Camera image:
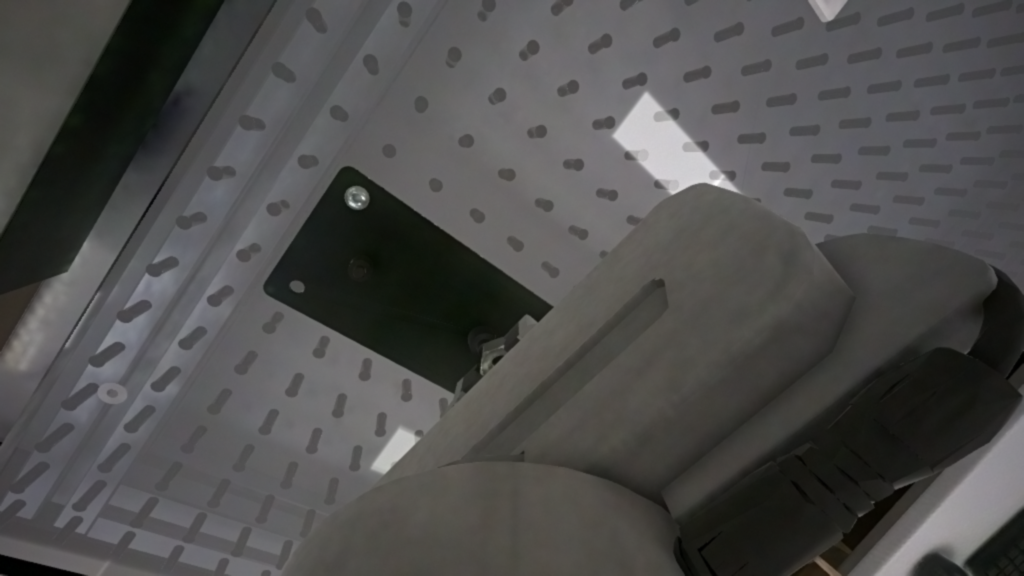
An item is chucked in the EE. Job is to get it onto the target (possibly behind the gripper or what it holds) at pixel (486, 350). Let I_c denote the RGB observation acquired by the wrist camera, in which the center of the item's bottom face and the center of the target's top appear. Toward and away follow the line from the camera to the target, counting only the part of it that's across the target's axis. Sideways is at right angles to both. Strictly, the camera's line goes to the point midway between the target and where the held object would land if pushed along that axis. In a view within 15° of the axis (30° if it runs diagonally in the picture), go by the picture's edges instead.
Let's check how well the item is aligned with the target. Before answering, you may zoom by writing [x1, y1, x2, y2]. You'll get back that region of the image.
[450, 300, 550, 400]
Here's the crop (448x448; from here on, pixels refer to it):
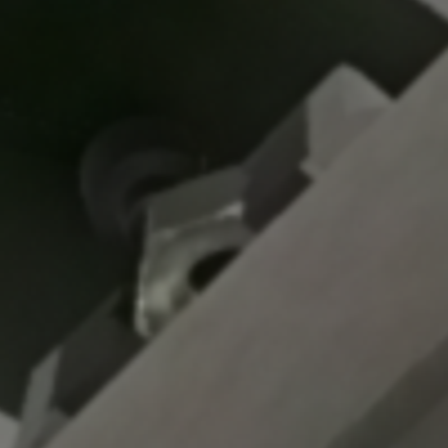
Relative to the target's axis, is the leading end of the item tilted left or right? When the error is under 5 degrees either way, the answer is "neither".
Right
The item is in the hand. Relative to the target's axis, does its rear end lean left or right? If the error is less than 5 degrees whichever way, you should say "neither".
Left
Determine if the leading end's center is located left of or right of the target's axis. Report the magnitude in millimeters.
Right, 5.9 mm
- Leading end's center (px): [233, 251]
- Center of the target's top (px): [163, 228]
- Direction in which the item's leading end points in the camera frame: [-0.03, -0.31, 0.95]
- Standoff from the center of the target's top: 9.8 mm
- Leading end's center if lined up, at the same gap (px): [179, 269]
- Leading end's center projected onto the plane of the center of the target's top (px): [214, 211]
